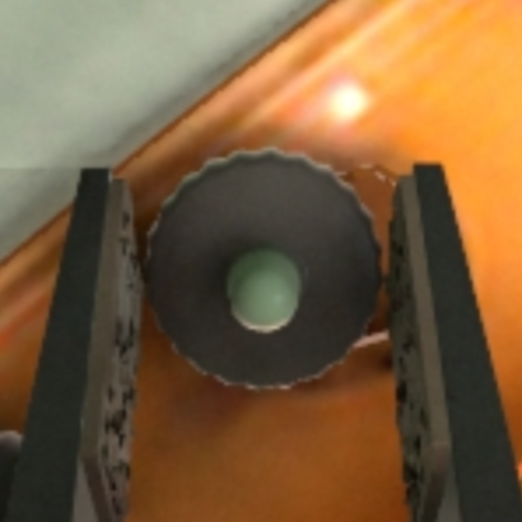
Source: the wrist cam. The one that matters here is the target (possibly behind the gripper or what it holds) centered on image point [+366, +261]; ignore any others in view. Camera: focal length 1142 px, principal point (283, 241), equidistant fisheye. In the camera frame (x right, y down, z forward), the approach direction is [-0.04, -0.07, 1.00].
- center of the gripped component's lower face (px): (263, 263)
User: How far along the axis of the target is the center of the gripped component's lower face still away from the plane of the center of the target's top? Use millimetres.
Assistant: Unclear from nearly end-on: probably 0 to 6 mm. A side view would help.
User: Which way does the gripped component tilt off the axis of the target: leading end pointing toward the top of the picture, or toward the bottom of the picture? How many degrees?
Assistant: up, 7°
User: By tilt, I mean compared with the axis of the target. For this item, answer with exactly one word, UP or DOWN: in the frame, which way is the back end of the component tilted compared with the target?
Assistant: DOWN
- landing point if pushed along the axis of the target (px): (263, 261)
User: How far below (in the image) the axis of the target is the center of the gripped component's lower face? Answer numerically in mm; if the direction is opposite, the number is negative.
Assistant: -0.1
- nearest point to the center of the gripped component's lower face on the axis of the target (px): (368, 263)
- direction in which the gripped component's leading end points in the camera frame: [-0.02, -0.19, 0.98]
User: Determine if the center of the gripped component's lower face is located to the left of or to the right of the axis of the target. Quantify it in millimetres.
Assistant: left, 16.1 mm
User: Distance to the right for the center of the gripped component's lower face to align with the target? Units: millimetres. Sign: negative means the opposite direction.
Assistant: +16.1
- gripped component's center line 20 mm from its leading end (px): (263, 294)
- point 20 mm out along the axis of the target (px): (381, 273)
